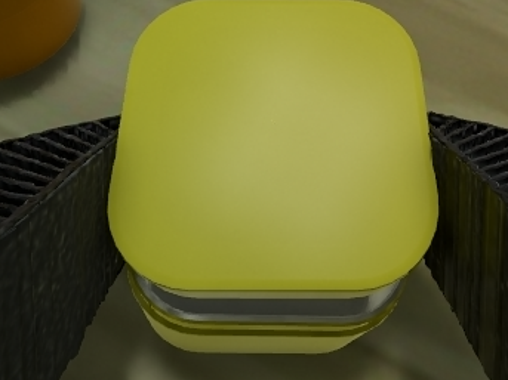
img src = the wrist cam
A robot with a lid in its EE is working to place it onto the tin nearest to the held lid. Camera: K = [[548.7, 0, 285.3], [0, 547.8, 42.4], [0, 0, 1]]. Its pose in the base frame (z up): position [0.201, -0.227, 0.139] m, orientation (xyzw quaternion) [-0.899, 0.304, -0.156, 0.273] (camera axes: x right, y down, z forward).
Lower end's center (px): (274, 144)
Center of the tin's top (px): (273, 180)
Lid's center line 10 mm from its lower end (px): (274, 125)
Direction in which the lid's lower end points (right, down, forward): [-0.01, 0.50, 0.86]
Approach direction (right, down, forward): [-0.11, 0.59, 0.80]
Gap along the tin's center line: 8 mm
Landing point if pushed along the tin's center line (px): (271, 160)
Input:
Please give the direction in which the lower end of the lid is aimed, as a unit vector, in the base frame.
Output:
[0.15, 0.02, -0.99]
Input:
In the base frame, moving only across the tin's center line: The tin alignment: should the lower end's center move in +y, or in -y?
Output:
-y
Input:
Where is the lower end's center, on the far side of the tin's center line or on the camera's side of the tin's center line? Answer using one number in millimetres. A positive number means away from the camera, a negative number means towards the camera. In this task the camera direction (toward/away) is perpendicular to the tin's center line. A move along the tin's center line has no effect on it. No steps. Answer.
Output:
4
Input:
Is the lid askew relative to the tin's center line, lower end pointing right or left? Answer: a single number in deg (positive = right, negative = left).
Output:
5
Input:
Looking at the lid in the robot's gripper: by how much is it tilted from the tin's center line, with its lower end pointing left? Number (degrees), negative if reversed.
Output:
-5
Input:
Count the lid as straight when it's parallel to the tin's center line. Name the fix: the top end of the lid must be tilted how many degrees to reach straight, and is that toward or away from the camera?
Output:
7 degrees away from the camera
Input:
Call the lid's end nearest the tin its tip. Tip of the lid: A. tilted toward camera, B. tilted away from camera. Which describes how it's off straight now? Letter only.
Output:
B
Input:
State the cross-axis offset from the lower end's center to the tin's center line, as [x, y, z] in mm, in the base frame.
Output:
[-2.2, -3.6, 0.0]
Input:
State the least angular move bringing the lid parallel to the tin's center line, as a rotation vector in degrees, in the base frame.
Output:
[-1, 8, 0]
